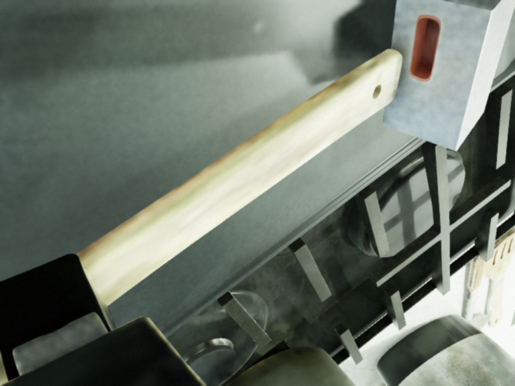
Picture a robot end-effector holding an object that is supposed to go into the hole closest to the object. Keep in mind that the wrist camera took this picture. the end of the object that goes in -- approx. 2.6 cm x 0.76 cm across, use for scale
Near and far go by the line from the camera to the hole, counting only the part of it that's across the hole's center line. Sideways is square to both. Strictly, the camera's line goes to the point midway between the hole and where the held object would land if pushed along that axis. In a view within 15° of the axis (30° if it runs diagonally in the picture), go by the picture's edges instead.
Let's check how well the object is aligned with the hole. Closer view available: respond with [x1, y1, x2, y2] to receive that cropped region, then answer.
[235, 0, 515, 280]
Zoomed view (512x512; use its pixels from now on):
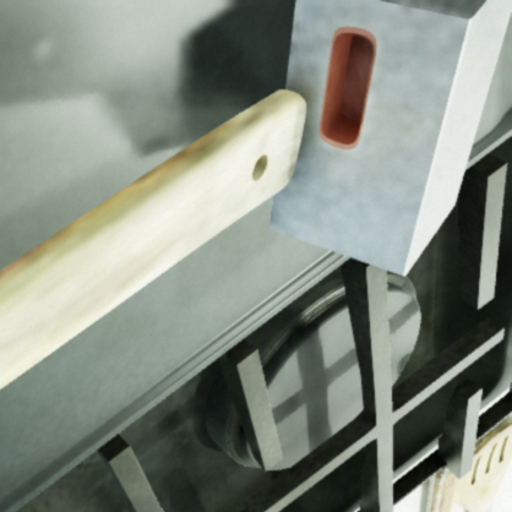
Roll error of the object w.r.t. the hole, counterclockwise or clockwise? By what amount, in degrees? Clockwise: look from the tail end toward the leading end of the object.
1 deg clockwise
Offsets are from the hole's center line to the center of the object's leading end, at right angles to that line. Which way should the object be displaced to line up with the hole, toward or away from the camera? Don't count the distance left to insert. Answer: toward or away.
toward
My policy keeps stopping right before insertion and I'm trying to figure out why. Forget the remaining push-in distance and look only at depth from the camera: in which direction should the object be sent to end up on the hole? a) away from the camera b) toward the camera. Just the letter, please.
b
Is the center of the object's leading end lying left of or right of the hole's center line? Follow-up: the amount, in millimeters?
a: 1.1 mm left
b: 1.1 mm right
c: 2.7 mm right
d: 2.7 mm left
d
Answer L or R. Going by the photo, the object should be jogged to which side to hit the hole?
R
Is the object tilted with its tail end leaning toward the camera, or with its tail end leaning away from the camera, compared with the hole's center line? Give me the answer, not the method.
toward
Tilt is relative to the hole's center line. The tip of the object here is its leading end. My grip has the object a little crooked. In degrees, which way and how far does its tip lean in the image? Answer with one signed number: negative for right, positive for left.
-6°
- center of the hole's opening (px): (346, 90)
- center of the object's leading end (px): (290, 134)
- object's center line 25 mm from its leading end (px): (237, 172)
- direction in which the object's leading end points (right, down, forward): [0.64, -0.49, 0.58]
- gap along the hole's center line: 2.0 mm
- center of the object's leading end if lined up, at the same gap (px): (342, 94)
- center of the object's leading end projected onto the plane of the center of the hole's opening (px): (294, 130)
